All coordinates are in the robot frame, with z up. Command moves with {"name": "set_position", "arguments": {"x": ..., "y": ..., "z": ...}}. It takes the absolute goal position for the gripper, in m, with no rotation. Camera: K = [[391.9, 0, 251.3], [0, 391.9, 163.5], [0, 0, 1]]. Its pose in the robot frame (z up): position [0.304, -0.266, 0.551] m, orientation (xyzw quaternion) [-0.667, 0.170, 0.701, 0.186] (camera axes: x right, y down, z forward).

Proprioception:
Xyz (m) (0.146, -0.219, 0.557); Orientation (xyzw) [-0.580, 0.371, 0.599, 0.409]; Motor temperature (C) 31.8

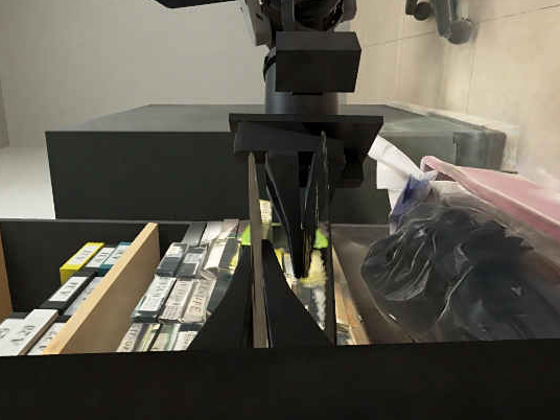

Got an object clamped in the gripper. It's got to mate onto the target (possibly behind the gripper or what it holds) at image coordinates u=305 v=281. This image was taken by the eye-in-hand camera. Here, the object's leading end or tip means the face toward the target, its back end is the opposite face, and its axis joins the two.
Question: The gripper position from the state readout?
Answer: (0.146, -0.219, 0.557)
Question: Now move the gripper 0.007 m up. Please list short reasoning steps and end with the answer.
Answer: Now at (0.146, -0.219, 0.557)
Move by (0.000, 0.000, 0.007)
x: 0.146 + 0.000 = 0.146
y: -0.219 + 0.000 = -0.219
z: 0.557 + 0.007 = 0.564
Answer: {"name": "set_position", "arguments": {"x": 0.146, "y": -0.219, "z": 0.564}}
